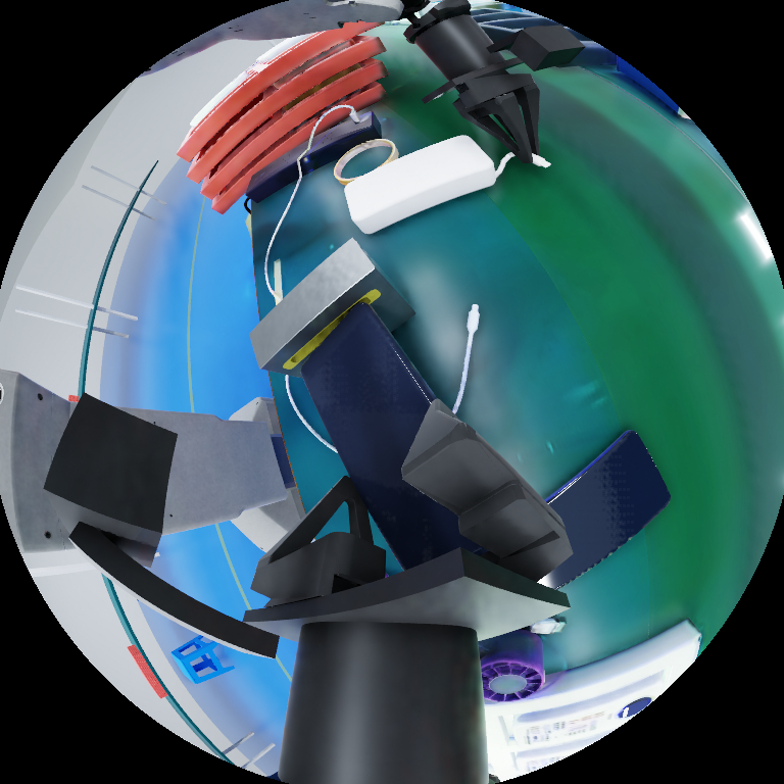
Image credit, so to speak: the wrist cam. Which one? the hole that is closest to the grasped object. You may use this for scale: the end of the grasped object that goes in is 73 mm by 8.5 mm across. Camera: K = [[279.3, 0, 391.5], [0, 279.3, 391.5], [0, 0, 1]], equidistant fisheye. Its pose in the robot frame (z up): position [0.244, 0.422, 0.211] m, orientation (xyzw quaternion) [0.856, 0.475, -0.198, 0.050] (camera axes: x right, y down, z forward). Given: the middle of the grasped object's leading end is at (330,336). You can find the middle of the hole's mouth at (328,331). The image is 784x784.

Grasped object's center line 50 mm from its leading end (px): (361,391)
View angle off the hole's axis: 56°
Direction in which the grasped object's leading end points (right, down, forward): [-0.49, -0.78, 0.39]
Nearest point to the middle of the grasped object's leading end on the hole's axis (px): (329,334)
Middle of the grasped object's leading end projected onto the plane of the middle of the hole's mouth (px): (329,333)
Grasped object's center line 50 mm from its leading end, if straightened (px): (360,395)
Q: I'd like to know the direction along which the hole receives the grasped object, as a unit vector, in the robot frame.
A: [-1.00, 0.00, 0.00]
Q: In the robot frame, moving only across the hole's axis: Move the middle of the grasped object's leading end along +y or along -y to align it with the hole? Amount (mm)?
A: +y, 1.1 mm
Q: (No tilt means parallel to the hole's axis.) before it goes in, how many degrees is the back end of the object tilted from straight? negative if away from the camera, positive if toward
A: +6°
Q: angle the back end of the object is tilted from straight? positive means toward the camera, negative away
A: +6°
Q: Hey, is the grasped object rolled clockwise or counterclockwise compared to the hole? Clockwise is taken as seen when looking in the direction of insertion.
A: Counterclockwise
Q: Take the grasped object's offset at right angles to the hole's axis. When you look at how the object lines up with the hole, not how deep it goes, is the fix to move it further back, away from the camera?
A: No
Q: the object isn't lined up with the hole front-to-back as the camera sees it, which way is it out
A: back, away from the camera
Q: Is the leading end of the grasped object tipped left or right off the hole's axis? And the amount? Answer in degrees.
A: Left, 2°
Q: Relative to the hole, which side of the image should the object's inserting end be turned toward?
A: Right
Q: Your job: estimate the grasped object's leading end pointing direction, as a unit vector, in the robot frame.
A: [-0.99, -0.07, -0.09]
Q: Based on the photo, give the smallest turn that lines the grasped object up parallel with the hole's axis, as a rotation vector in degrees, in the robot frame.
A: [0, 5, -4]
